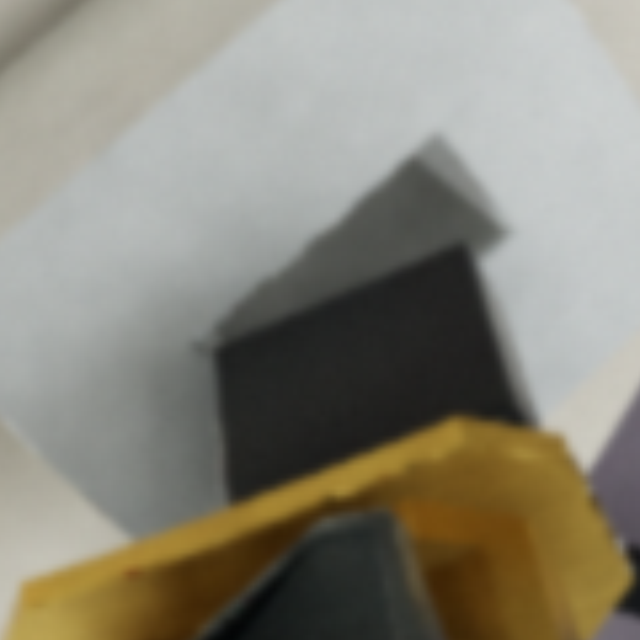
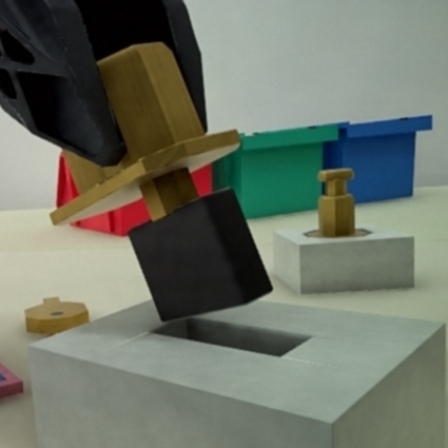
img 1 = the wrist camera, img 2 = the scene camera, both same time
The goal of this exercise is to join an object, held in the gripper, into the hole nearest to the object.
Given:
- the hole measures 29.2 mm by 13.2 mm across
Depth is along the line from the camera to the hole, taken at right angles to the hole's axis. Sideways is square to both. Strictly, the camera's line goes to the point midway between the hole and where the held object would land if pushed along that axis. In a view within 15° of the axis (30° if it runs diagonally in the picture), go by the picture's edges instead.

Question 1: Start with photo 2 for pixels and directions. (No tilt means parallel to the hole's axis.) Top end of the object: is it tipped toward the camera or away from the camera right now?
away

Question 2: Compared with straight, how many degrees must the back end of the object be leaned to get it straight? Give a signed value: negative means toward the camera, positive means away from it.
-7.9°

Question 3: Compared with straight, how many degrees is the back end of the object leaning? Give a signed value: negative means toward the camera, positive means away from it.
+7.9°

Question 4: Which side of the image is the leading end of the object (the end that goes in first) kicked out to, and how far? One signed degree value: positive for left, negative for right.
-18.0°

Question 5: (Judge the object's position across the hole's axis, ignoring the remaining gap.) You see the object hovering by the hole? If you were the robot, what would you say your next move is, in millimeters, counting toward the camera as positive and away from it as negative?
+1.6 mm

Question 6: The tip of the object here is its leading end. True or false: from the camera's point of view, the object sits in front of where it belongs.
False

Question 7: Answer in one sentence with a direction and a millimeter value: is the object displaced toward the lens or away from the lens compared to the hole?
It is displaced 1.6 mm away from the lens.

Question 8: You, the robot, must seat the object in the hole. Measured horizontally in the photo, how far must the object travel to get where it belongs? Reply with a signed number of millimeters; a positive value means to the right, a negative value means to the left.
+2.1 mm

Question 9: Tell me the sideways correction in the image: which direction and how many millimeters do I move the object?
Right, 2.1 mm
